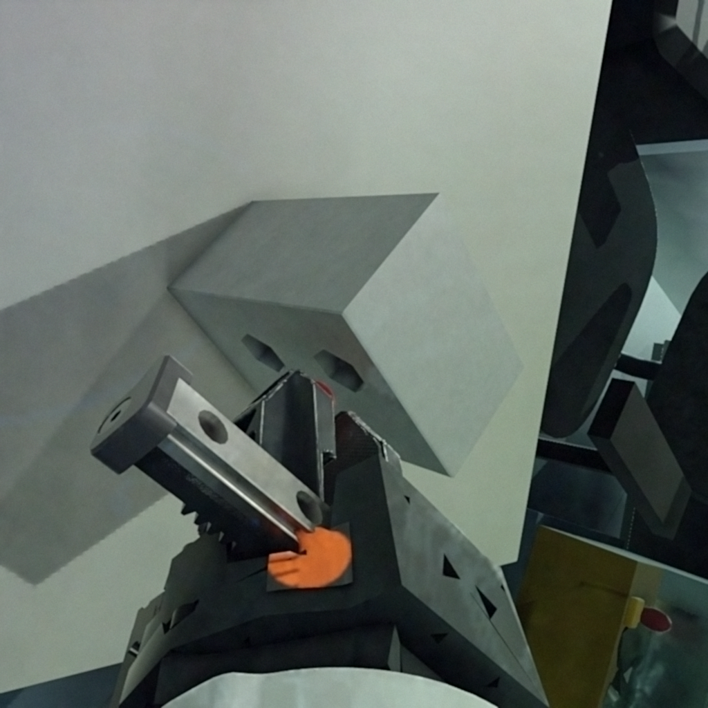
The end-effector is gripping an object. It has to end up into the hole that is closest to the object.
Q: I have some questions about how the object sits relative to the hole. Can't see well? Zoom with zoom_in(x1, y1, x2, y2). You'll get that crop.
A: zoom_in(270, 310, 390, 430)
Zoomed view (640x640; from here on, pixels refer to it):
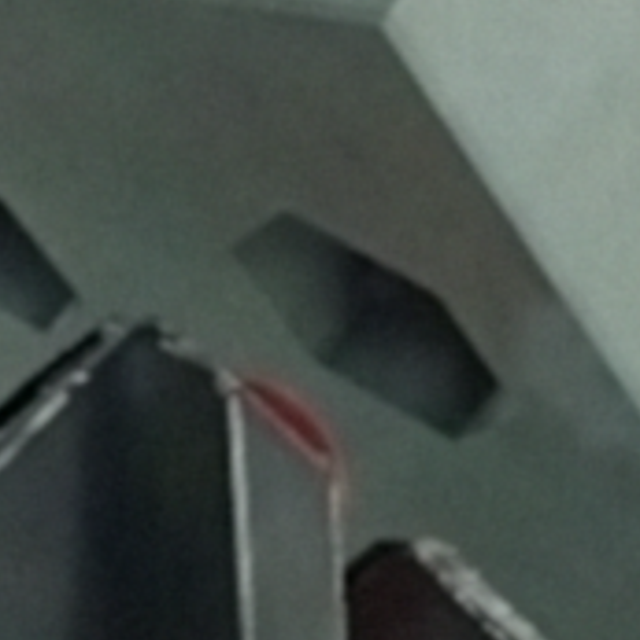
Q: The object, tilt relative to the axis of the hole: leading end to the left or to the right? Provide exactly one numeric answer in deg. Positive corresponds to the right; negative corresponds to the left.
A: 1
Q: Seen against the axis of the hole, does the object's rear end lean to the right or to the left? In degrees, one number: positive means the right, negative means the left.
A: -1
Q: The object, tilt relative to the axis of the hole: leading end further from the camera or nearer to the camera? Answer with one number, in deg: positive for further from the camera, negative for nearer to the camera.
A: -9
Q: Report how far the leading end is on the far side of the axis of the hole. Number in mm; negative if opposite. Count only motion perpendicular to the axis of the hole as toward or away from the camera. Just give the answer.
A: -4
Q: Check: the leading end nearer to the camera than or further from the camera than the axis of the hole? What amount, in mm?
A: 4 mm nearer
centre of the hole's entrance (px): [372, 329]
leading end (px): [296, 402]
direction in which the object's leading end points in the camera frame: [0.61, -0.75, 0.25]
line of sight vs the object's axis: 79°
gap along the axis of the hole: 8 mm
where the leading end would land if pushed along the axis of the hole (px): [378, 298]
